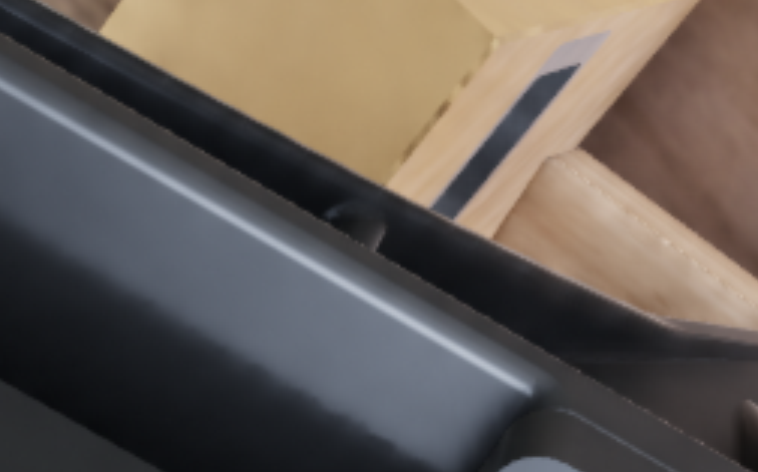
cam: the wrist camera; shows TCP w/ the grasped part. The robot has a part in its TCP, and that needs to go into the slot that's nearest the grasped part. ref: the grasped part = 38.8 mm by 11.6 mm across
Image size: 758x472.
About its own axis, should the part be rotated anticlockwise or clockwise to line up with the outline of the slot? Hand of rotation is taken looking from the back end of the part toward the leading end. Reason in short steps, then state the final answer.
Across its leading end, its midline runs from (373, 427) to (562, 147)
Matched to the slot, that would run from (382, 421) to (554, 150)
So it's rolled about 7° clockwise
Answer: anticlockwise

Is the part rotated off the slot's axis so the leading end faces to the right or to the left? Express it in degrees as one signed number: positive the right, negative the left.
-7

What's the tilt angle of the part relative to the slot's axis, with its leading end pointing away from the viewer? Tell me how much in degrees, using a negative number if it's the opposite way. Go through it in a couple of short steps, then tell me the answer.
If it were straight, the part would be seen about 80° from end-on
It's seen about 80° from end-on
Its back end leans 80 - 80 = 0°
Answer: 0

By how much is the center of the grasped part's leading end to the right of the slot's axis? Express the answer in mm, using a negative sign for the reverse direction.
-6.1

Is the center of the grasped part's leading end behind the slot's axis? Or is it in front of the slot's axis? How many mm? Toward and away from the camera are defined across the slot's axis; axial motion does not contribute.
behind, 2.1 mm
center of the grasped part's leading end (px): (466, 290)
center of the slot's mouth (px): (454, 199)
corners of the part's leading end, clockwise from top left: (546, 152), (577, 143), (392, 416), (353, 439)
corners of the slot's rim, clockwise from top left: (538, 76), (583, 62), (379, 309), (326, 335)
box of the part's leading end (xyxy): [353, 143, 577, 439]
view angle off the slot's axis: 78°
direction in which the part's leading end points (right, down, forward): [-0.79, -0.58, 0.21]
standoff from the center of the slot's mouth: 7.7 mm
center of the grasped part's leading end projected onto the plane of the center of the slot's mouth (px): (417, 241)
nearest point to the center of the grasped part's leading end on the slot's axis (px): (503, 248)
